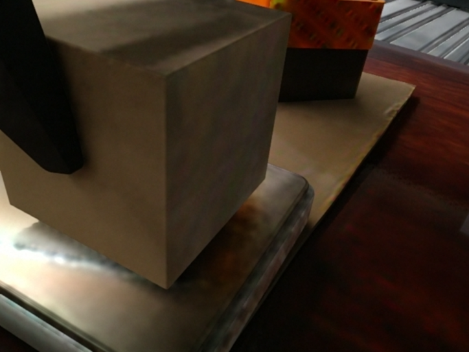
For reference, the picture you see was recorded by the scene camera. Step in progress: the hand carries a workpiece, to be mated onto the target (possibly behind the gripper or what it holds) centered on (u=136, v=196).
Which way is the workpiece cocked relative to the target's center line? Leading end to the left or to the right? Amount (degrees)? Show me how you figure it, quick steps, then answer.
Leading end at [148, 191]
50 mm back along its center line: [143, 45]
If it were straight, that would be at [147, 45]
The difference has a component of 3.4 px to the left
At about 3.83 px/mm, that's 3.4 / 3.83 = 0.9 mm
Its upper end leans asin(0.9 / 50) = 1° that way, so its leading end points to the right
Answer: Right, 1°
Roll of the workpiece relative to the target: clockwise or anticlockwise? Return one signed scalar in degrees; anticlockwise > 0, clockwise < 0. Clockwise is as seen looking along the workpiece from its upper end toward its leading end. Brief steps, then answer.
Across its leading end, its midline runs from [82, 160] to [224, 225]
Matched to the target, that would run from [81, 161] to [225, 224]
So it's rolled about 1° clockwise
Answer: -1
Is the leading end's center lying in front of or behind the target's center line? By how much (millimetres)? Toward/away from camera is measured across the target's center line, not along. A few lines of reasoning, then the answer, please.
Leading end at [148, 191], target at [136, 196]
Gap along the axis ≈ 7.2 mm
Pushed straight on, it lands at [149, 207]
Its miss has a component of 11.2 px toward the viewer
Scale that way ≈ 1.82 px/mm
Offset = 11.2 / 1.82 = 6.2 mm
Answer: In front, 6.2 mm
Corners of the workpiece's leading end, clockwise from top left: [9, 205], [137, 127], [265, 179], [167, 291]
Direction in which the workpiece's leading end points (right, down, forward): [-0.11, 0.81, 0.57]
